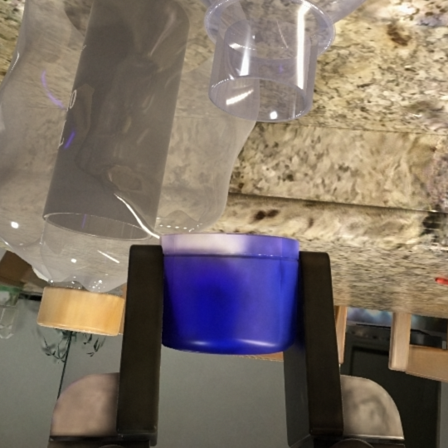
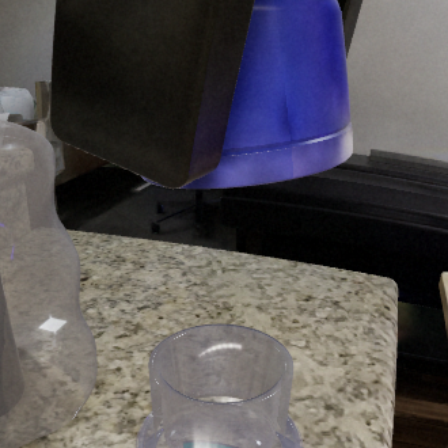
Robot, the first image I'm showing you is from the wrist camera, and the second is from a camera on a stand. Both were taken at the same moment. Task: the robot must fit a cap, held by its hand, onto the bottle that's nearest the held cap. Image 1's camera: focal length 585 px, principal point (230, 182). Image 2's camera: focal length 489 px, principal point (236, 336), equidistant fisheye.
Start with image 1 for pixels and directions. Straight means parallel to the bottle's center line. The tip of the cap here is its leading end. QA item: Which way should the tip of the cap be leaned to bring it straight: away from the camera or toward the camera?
The tip should be leaned 7° away from the camera.
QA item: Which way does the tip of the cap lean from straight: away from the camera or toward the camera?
The tip leans 7° toward the camera.
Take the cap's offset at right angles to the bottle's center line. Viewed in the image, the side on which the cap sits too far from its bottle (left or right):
Left
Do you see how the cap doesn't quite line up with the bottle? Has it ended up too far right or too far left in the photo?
It's ended up too far left.
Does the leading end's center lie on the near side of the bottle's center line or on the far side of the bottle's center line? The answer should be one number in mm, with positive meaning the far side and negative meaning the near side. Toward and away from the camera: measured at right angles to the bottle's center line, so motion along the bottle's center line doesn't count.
-1.7
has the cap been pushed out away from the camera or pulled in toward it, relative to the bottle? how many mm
pulled in toward the camera, 1.7 mm
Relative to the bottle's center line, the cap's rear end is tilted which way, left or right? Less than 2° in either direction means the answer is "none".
Right
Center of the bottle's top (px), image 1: (259, 100)
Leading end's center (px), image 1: (229, 239)
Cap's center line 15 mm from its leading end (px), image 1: (226, 308)
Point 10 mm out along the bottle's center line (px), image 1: (255, 138)
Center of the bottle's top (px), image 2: (221, 361)
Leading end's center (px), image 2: (245, 156)
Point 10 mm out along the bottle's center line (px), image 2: (222, 311)
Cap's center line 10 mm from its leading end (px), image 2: (237, 89)
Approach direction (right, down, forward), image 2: [-0.04, 0.84, 0.54]
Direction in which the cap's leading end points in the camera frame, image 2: [0.12, 0.81, 0.57]
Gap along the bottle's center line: 35.0 mm
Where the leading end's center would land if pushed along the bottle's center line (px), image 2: (236, 355)
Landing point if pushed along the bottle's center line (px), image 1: (248, 95)
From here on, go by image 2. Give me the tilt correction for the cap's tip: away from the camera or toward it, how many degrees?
Toward the camera, 2°
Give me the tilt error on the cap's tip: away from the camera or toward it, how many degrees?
Away from the camera, 2°
